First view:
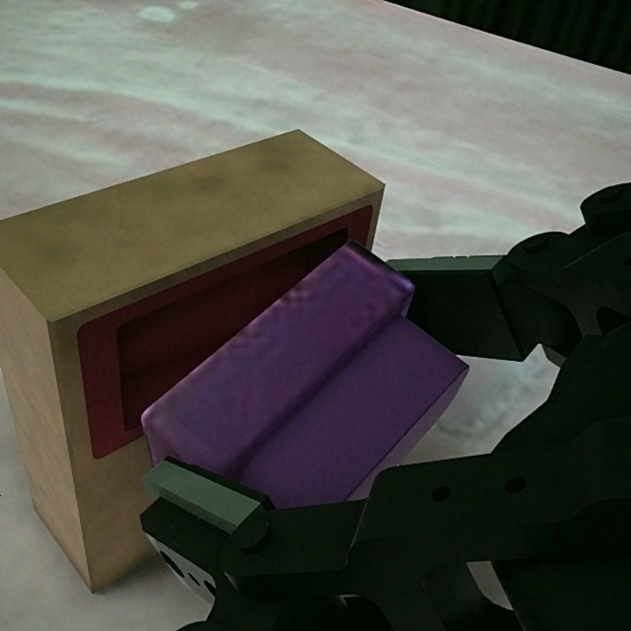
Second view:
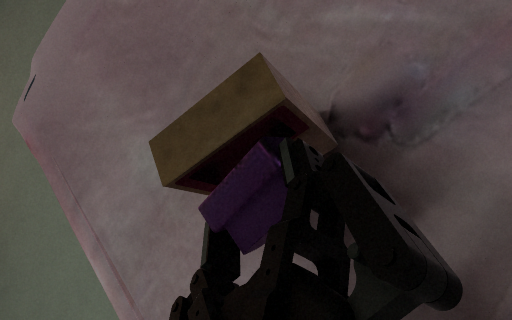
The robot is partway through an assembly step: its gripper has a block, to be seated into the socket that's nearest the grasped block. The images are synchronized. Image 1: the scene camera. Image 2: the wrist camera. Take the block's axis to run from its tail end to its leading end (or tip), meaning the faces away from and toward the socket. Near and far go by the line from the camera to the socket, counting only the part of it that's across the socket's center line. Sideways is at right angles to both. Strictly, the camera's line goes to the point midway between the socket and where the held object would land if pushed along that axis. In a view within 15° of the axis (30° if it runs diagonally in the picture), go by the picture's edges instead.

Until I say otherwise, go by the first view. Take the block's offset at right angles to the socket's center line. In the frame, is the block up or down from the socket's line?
It's down from the line in the frame.
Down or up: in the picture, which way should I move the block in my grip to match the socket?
up
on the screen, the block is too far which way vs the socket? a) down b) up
a
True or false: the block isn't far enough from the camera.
True
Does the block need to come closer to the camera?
No.
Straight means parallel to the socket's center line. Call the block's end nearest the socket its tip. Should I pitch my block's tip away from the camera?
Yes.
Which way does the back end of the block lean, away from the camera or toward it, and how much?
Away from the camera, 12.0 degrees.
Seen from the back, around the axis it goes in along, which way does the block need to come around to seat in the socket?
Clockwise
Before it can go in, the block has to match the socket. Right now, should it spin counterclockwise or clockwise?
clockwise
